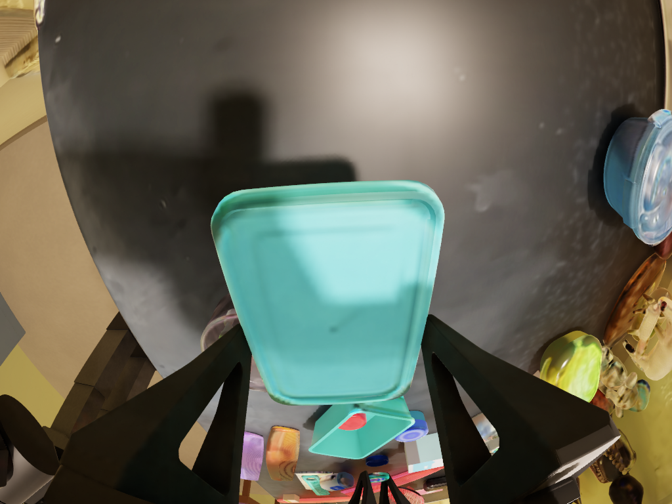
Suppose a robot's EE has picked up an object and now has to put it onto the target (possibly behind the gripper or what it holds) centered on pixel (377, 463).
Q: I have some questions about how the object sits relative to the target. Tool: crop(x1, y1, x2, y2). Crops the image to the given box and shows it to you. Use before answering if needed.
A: crop(330, 404, 430, 504)
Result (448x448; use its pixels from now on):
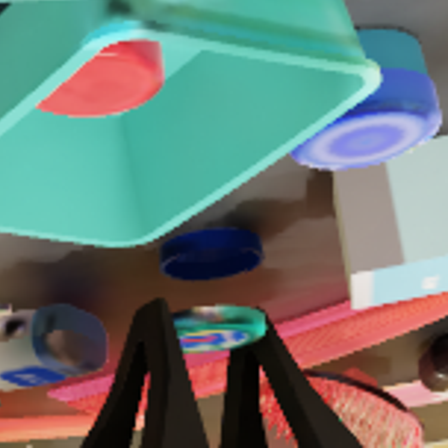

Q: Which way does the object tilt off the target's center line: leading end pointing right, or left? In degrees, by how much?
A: Right, 2°

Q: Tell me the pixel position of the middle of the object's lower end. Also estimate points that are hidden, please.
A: (208, 322)

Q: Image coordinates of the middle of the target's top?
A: (211, 264)

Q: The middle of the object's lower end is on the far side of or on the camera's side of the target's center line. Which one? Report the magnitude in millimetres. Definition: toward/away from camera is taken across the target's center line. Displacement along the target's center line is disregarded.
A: Unclear from this view: probably between 1 mm to the far side and 15 mm to the far side. I'd look again from closer, or from another side.

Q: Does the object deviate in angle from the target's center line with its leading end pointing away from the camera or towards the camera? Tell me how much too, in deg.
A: 0°

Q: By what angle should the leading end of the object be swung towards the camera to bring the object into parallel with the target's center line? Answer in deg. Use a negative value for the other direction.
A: 0

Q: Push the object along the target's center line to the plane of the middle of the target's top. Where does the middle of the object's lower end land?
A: (203, 268)

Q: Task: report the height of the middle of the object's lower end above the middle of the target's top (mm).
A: 20 mm

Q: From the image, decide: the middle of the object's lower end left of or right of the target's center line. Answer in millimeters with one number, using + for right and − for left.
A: -3

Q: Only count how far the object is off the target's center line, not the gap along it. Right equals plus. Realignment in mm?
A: 3 mm

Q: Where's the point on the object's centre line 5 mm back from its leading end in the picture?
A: (209, 335)

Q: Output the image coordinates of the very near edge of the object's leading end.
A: (206, 306)

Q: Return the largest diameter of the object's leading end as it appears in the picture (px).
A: 112 px

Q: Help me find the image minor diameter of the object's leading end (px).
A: 30 px
